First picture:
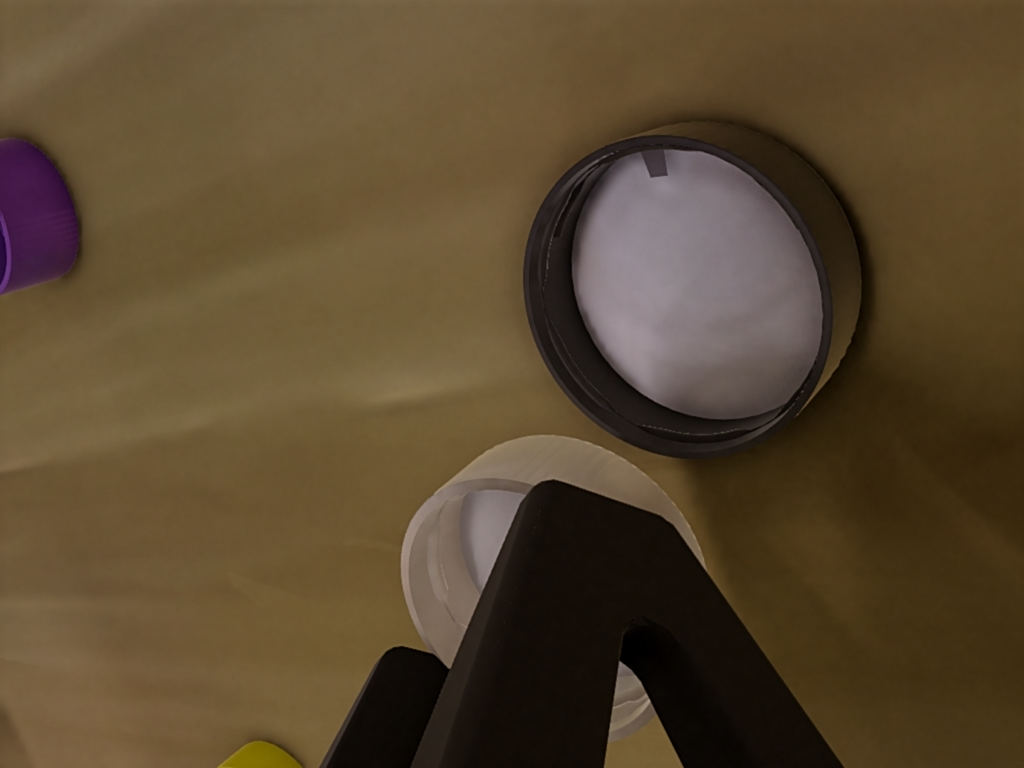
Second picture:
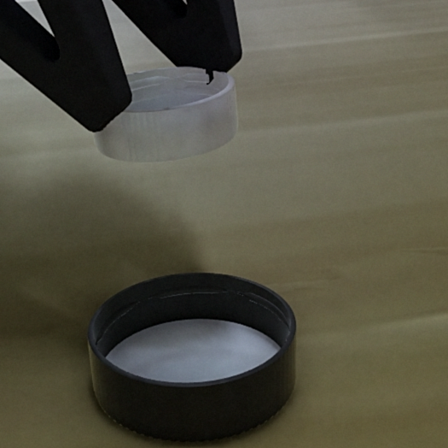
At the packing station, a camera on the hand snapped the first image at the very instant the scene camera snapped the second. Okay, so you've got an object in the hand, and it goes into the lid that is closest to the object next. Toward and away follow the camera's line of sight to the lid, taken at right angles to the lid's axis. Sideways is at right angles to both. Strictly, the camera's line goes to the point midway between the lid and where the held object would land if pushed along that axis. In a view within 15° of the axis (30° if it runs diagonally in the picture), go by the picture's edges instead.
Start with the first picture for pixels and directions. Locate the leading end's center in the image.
(576, 560)
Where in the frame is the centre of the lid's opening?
(663, 305)
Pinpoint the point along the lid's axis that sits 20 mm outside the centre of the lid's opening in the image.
(589, 354)
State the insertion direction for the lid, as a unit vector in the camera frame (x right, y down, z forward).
[0.54, -0.34, 0.77]
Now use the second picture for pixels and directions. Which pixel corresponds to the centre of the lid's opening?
(191, 323)
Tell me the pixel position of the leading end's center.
(166, 138)
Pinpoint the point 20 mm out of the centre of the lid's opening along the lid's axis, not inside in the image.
(187, 237)
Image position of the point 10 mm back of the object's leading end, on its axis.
(161, 92)
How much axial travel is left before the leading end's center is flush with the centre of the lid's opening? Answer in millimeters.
34.2 mm
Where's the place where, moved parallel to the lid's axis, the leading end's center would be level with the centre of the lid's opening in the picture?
(175, 280)
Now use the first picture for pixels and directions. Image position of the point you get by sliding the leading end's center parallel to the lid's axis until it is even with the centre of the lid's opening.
(703, 438)
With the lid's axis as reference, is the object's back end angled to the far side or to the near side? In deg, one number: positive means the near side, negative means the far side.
+1
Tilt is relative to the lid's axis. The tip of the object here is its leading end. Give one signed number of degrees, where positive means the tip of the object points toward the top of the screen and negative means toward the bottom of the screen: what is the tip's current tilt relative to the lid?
4
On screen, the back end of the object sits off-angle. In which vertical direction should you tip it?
Up
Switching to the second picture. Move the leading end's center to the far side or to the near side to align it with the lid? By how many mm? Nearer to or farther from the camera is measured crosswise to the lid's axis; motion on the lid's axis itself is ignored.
18.3 mm to the near side
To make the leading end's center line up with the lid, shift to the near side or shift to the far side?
near side
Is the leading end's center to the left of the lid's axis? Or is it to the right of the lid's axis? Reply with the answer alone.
left
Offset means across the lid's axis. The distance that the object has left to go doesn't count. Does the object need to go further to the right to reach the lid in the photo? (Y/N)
Y
